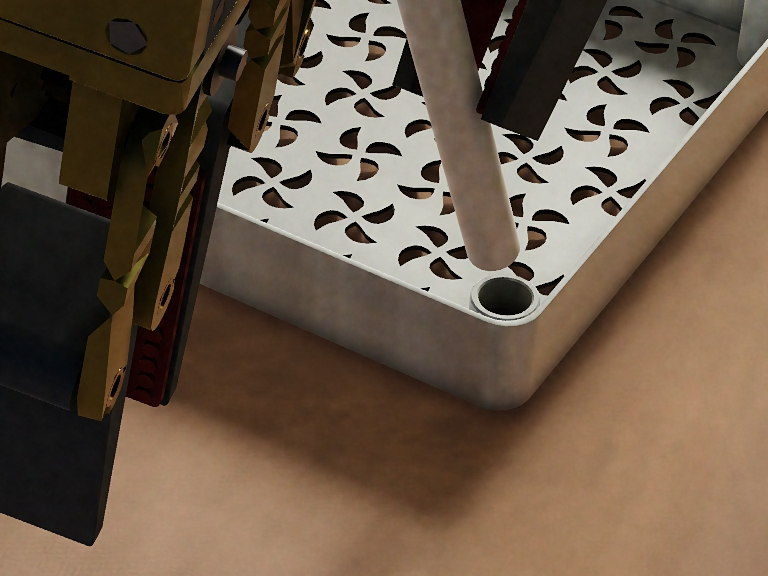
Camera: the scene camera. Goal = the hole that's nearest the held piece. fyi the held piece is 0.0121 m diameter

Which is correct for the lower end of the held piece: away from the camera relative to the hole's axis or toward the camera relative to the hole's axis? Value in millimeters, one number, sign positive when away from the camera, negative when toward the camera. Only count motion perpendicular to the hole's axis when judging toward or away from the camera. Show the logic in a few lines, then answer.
Lower end at [493, 248], hole at [505, 296]
Gap along the axis ≈ 13.6 mm
Pushed straight in, it lands at [489, 294]
Its miss has a component of 0.9 px away from the camera
Scale that way ≈ 2.9 px/mm
Offset = 0.9 / 2.9 = 0.3 mm
Answer: 0.3
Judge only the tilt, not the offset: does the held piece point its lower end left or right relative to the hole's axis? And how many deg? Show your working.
Lower end at [493, 248]
50 mm back along its center line: [460, 123]
If it were straight, that would be at [509, 71]
The difference has a component of 42.8 px left
At about 4.73 px/mm, that's 42.8 / 4.73 = 9.0 mm
Its tail end leans asin(9.0 / 50) = 10° that way, so its lower end points right
Answer: 10° right
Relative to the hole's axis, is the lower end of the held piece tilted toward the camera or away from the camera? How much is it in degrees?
18° away
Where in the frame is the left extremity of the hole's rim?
[478, 293]
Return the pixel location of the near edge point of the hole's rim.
[503, 314]
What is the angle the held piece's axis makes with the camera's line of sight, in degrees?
33
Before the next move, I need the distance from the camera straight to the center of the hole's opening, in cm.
63.3 cm
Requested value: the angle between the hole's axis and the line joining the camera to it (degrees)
49
